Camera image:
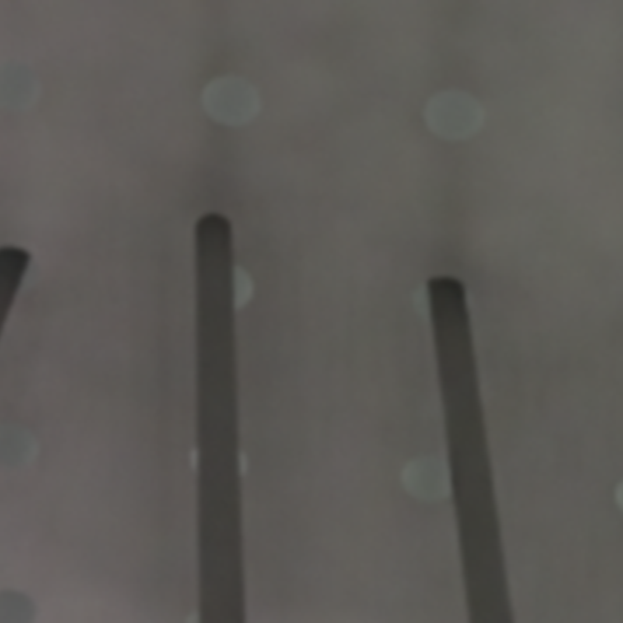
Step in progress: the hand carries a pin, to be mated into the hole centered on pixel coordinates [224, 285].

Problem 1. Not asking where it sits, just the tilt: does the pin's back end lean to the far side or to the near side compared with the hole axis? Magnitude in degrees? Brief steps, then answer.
If it were straight, the pin would be seen about 33° from end-on
It's seen about 28° from end-on
Its back end leans 33 - 28 = 5° to the near side, so its leading end points to the far side
Answer: near side, 5°
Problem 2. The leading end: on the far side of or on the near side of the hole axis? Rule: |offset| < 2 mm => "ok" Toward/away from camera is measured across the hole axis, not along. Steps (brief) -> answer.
Leading end at (213, 224), hole at (224, 285)
Gap along the axis ≈ 0.8 mm
Pushed straight in, it lands at (214, 214)
Its miss has a component of 68.0 px to the near side
Scale that way ≈ 18.61 px/mm
Offset = 68.0 / 18.61 = 3.7 mm
Answer: near side
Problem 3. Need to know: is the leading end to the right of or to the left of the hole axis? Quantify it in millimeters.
left, 1.1 mm
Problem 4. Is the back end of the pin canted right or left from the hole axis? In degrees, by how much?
right, 6°
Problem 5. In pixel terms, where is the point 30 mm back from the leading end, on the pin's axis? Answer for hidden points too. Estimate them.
(221, 614)
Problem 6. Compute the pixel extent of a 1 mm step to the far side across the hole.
18.4
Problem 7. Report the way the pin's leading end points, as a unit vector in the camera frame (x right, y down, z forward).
[0.02, -0.32, 0.95]
